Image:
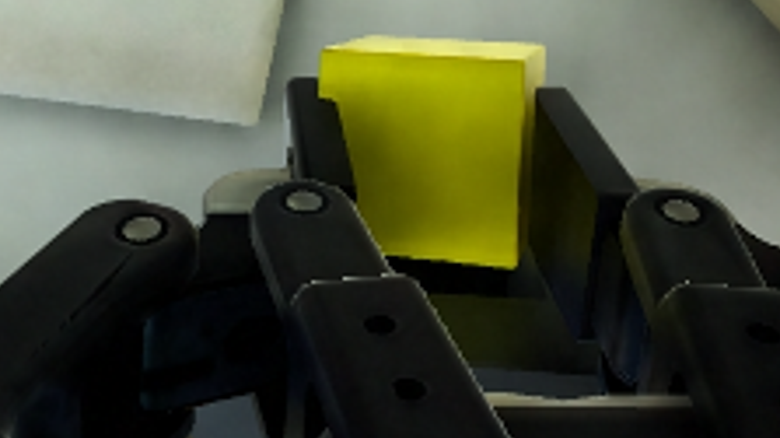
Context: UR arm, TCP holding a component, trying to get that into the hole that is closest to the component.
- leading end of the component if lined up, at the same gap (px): (435, 205)
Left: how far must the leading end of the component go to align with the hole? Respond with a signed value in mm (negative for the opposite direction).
-0.1
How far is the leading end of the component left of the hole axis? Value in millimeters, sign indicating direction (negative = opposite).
+0.1
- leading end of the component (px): (431, 234)
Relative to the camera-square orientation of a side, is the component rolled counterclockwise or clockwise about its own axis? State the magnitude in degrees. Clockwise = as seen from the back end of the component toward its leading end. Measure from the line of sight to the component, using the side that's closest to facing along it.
clockwise, 10°
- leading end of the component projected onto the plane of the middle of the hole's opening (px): (428, 273)
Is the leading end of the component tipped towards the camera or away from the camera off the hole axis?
towards
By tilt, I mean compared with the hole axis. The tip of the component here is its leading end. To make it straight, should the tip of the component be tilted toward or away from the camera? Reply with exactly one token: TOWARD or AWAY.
AWAY
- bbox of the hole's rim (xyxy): [331, 193, 551, 302]
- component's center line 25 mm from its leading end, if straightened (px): (445, 82)
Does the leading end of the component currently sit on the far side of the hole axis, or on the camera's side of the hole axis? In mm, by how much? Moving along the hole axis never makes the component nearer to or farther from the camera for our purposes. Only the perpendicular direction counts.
camera's side, 10.7 mm
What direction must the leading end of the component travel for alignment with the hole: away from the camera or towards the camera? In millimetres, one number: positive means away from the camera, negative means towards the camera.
+10.7
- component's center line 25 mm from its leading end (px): (437, 74)
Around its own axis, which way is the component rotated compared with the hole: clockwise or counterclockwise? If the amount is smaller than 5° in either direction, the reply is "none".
clockwise
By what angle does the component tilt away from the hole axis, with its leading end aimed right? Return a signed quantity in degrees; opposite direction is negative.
+3
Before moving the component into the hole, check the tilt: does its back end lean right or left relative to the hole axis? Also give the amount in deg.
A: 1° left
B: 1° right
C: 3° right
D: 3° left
D
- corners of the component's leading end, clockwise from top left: (312, 247), (362, 204), (537, 222), (517, 272)
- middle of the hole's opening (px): (431, 242)
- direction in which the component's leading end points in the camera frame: [-0.03, 1.00, 0.06]
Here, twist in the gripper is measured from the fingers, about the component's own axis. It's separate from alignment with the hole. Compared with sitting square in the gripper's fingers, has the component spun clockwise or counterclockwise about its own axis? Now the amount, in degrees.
clockwise, 22°
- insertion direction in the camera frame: [-0.05, 0.96, 0.26]
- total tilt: 12°
